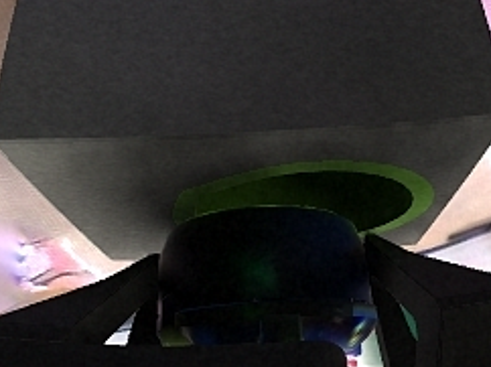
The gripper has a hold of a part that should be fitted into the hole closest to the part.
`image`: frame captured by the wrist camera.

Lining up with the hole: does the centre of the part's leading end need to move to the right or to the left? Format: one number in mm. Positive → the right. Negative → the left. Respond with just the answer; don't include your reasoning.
13.1
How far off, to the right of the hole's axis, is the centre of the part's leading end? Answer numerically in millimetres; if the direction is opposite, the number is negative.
-13.1
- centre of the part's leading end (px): (261, 230)
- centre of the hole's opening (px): (304, 212)
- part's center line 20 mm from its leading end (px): (265, 294)
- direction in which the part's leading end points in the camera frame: [-0.06, -0.83, 0.56]
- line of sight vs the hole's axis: 72°
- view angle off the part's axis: 74°
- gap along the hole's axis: 2.8 mm
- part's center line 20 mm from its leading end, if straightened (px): (265, 294)
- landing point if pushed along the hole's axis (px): (261, 222)
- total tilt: 1°
